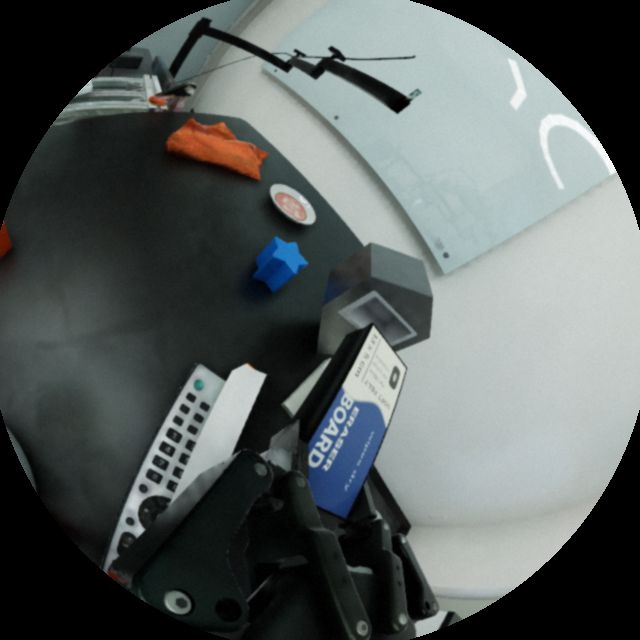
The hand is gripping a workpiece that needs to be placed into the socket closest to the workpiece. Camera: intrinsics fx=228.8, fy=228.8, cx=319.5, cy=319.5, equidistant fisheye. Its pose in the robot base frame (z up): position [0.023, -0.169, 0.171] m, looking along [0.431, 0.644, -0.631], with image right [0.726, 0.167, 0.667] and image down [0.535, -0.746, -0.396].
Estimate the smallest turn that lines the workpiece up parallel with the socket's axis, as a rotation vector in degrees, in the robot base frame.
[-5, 0, 19]
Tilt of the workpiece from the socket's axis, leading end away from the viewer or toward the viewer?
away
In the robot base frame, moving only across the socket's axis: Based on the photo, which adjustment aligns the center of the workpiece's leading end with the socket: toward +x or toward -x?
-x
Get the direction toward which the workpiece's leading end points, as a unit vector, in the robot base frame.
[0.32, 0.94, 0.09]
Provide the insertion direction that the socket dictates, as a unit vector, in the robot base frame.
[0.00, 1.00, 0.00]
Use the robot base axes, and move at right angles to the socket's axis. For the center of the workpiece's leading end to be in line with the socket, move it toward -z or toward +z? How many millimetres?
5.1 mm +z
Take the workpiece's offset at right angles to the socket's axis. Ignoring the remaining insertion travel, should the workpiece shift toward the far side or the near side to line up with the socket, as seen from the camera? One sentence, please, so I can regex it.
It should shift toward the near side.
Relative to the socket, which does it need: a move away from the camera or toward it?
toward
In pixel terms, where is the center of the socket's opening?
[380, 323]
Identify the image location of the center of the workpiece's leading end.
[377, 351]
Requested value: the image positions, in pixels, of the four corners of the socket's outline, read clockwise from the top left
[344, 314], [375, 296], [412, 333], [383, 345]
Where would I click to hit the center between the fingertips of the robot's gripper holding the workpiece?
[320, 454]
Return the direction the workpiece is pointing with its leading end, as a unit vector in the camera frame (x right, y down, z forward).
[0.45, -0.57, 0.69]
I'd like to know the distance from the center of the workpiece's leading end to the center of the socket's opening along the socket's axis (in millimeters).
23.6
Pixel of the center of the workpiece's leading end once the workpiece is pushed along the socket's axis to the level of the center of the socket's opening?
[378, 328]
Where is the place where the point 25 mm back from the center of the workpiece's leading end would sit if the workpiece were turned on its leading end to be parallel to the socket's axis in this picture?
[376, 378]
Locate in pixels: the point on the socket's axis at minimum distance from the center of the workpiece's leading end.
[379, 346]
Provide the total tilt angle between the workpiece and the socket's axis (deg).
20
